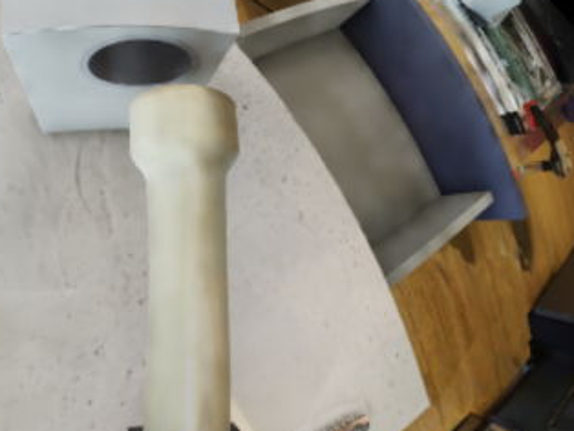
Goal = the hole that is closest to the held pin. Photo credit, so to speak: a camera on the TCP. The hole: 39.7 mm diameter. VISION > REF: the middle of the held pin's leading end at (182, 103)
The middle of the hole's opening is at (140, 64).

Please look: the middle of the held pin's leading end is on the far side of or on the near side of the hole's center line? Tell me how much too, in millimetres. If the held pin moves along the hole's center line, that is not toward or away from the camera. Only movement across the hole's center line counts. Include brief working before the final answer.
Leading end at (182, 103), hole at (140, 64)
Gap along the axis ≈ 19.8 mm
Pushed straight in, it lands at (179, 60)
Its miss has a component of 3.1 px to the near side
Scale that way ≈ 1.18 px/mm
Offset = 3.1 / 1.18 = 2.6 mm
Answer: near side, 2.6 mm
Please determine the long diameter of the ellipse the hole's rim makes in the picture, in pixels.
105 px
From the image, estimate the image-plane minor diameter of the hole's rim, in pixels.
46 px
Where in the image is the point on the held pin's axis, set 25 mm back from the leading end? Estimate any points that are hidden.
(185, 164)
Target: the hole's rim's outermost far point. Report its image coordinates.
(143, 85)
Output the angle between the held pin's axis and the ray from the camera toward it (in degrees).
66°
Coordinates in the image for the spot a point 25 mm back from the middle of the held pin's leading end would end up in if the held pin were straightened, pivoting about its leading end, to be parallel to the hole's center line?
(186, 164)
